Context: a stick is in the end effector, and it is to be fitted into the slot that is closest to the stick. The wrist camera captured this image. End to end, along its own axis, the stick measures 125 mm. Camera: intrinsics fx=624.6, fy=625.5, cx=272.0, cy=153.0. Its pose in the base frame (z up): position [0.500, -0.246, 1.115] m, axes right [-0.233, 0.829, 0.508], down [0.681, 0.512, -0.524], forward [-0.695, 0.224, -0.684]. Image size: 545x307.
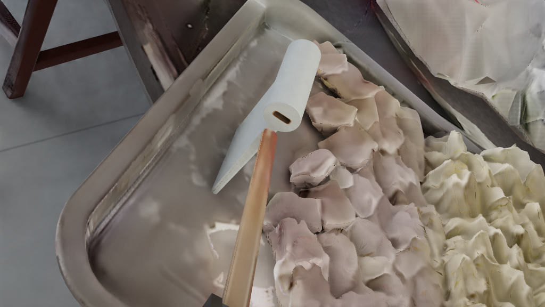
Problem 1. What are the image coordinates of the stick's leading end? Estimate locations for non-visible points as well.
(270, 131)
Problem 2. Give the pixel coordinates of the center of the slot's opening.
(281, 117)
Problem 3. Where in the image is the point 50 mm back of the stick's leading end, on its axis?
(254, 212)
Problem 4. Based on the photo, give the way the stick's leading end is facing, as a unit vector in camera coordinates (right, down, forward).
[0.12, -0.61, 0.78]
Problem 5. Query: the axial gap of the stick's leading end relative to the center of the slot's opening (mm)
7.4 mm
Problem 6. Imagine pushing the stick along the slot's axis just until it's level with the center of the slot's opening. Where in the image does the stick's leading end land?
(274, 120)
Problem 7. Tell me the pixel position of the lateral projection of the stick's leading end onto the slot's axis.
(277, 128)
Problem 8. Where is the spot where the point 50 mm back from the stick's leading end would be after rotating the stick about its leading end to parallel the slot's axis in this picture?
(238, 220)
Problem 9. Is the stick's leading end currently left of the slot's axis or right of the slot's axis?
left
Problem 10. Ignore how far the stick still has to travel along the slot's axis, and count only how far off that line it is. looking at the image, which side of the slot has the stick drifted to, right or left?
left
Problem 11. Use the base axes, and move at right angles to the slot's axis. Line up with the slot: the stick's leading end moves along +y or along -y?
+y
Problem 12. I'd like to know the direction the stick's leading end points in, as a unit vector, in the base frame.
[-0.99, -0.04, -0.15]
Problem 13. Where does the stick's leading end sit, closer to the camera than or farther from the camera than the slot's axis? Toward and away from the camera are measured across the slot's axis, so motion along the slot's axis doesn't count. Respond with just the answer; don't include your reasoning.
farther
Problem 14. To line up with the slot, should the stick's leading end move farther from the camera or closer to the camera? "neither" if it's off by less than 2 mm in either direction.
closer
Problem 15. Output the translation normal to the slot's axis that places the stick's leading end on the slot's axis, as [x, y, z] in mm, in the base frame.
[0.0, 1.5, 3.5]
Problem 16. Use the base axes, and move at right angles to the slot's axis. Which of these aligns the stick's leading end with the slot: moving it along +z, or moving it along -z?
+z
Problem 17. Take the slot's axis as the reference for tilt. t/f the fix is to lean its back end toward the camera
false
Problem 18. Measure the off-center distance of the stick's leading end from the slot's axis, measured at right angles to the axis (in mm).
3.9 mm
